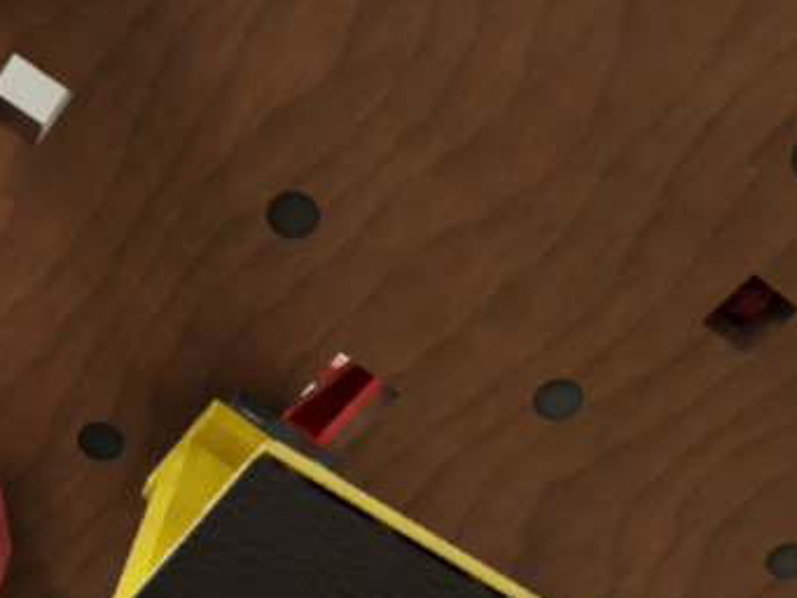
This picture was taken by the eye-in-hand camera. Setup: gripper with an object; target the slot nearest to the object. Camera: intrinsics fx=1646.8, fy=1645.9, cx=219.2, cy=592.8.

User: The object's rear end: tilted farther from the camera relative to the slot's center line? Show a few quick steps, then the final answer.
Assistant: Leading end at (282,435)
10 mm back along its center line: (270,476)
If it were straight, that would be at (278,484)
The difference has a component of 6.9 px closer to the camera
At about 6.74 px/mm, that's 6.9 / 6.74 = 1.0 mm
Its rear end leans asin(1.0 / 10) = 6° that way, so its leading end points farther from the camera
Answer: No

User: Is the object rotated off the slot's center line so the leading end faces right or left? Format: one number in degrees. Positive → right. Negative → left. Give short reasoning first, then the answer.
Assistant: Leading end at (282,435)
10 mm back along its center line: (270,476)
If it were straight, that would be at (278,484)
The difference has a component of 7.7 px left
At about 8.48 px/mm, that's 7.7 / 8.48 = 0.9 mm
Its rear end leans asin(0.9 / 10) = 5° that way, so its leading end points right
Answer: 5
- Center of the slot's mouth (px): (324,420)
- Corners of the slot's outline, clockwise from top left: (341,352), (399,391), (308,484), (251,449)
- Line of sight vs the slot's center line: 35°
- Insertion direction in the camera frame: [0.08, -0.66, 0.75]
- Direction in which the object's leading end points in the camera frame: [0.16, -0.57, 0.80]
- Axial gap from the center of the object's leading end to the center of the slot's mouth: 2.2 mm
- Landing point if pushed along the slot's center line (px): (282,424)
